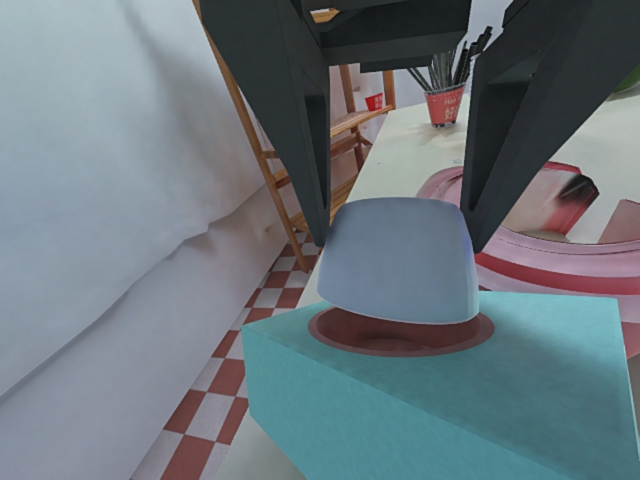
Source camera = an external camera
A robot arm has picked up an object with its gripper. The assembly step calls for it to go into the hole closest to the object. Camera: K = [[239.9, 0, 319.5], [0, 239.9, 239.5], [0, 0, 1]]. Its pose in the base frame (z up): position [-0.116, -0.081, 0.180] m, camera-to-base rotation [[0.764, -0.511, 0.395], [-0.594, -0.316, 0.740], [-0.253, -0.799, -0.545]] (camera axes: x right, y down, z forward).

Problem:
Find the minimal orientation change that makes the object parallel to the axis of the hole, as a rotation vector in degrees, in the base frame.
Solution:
[-5, -6, 6]

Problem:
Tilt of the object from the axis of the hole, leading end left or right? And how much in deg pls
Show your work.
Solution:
Leading end at (388, 297)
30 mm back along its center line: (392, 228)
If it were straight, that would be at (380, 228)
The difference has a component of 12.2 px right
At about 2.39 px/mm, that's 12.2 / 2.39 = 5.1 mm
Its back end leans asin(5.1 / 30) = 10° that way, so its leading end points left
=> left, 10°

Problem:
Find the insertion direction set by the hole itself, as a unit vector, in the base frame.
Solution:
[-0.44, -0.41, -0.80]

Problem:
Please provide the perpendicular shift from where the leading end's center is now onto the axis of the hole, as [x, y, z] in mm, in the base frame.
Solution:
[-0.3, 0.5, -0.1]
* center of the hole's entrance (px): (389, 315)
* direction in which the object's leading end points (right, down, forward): [-0.06, 1.00, -0.01]
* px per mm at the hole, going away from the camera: 0.7
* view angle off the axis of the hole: 73°
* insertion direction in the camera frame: [0.11, 0.99, -0.04]
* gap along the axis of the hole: 7.5 mm
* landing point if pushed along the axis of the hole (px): (390, 315)
